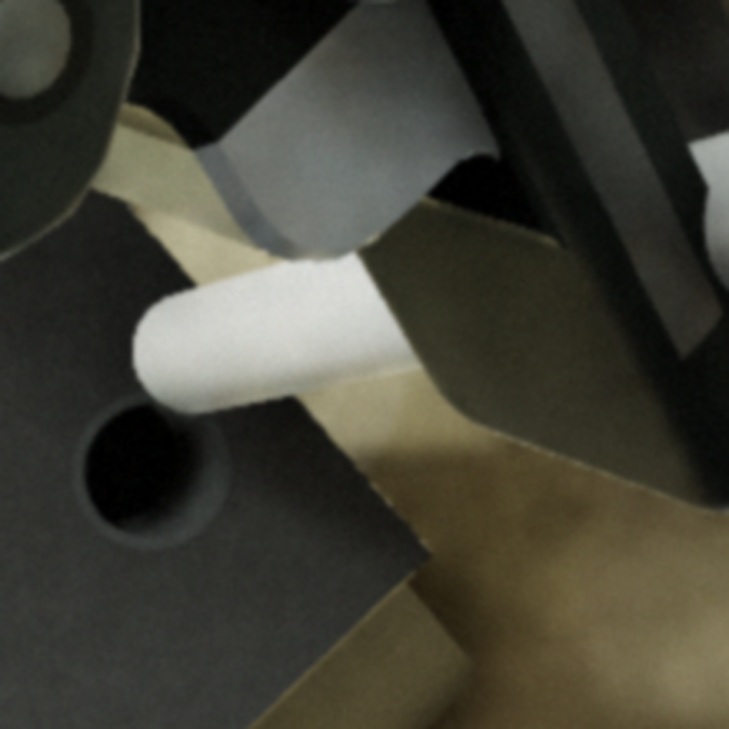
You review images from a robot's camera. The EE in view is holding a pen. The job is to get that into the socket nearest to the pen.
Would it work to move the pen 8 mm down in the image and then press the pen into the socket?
Not yet. Swing the pen's back end 5.6° left and 7.9° down in the image, pivoting on its leading end. Then make that move, and slide it straight in.

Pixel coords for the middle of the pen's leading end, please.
(184, 354)

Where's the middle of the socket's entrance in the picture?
(152, 470)

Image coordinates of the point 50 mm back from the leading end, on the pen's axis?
(510, 273)

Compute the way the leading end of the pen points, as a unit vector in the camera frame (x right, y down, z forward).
[-0.56, 0.08, 0.82]

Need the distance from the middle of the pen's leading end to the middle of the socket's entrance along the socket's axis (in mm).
7 mm

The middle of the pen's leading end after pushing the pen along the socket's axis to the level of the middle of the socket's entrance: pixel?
(157, 349)
